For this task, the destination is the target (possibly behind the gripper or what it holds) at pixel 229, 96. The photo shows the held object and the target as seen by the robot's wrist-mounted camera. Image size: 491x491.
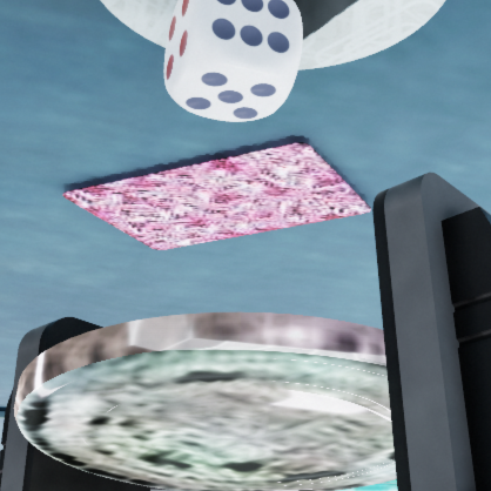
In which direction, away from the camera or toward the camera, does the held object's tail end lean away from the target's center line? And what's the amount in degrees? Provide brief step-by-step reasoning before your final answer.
If it were straight, the held object would be seen about 79° from end-on
It's seen about 70° from end-on
Its tail end leans 79 - 70 = 9° toward the camera, so its leading end points away from the camera
Final answer: Toward, 9°
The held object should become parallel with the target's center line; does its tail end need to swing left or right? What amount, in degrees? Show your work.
Leading end at (252, 408)
10 mm back along its center line: (249, 484)
If it were straight, that would be at (250, 486)
The difference has a component of 1.6 px left
At about 7.84 px/mm, that's 1.6 / 7.84 = 0.2 mm
Its tail end leans asin(0.2 / 10) = 1° that way, so its leading end points right
Final answer: Right, 1°
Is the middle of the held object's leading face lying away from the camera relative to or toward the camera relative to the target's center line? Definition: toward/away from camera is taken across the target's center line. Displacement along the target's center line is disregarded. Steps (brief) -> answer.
Leading end at (252, 408), target at (229, 96)
Gap along the axis ≈ 46.8 mm
Pushed straight on, it lands at (258, 102)
Its miss has a component of 4.3 px away from the camera
Scale that way ≈ 3.29 px/mm
Offset = 4.3 / 3.29 = 1.3 mm
Final answer: Away
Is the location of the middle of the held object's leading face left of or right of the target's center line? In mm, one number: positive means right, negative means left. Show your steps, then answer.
Leading end at (252, 408), target at (229, 96)
Gap along the axis ≈ 46.8 mm
Pushed straight on, it lands at (258, 102)
Its miss has a component of 29.1 px right
Scale that way ≈ 6.59 px/mm
Offset = 29.1 / 6.59 = 4.4 mm
Final answer: +4.4
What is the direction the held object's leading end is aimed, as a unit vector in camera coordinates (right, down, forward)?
[-0.01, -0.84, 0.53]
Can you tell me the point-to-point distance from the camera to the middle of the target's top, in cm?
14.4 cm
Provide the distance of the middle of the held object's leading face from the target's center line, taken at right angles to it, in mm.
4.6 mm
